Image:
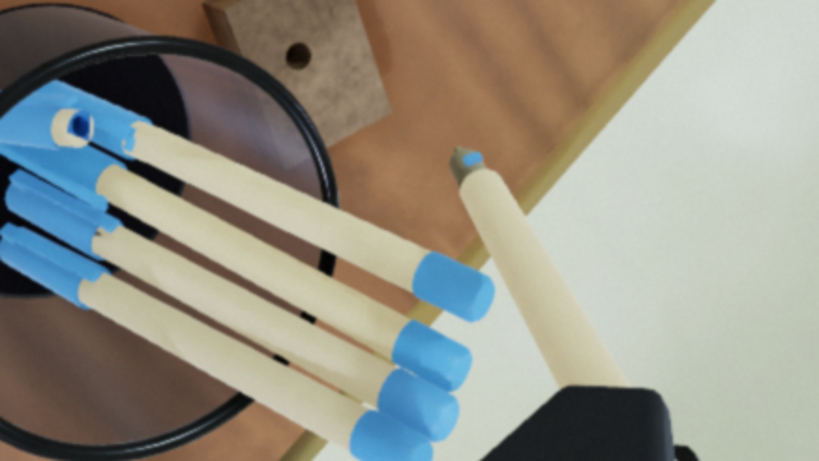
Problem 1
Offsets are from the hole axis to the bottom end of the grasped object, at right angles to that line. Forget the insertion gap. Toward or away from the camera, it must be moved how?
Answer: Away from the camera

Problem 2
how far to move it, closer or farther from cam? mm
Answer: farther, 3.7 mm

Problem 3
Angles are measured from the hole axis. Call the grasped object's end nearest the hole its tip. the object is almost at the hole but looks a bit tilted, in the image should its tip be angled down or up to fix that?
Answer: its tip should be angled down.

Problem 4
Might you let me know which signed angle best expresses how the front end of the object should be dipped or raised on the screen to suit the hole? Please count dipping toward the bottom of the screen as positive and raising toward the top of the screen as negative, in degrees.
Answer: +17°

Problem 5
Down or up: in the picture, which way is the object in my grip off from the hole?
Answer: down

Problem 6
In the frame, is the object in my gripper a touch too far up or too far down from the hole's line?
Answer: down

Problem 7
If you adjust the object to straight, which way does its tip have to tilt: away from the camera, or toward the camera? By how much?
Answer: Toward the camera, 16 degrees

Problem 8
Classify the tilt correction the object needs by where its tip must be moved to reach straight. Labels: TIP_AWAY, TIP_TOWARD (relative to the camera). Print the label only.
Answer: TIP_TOWARD
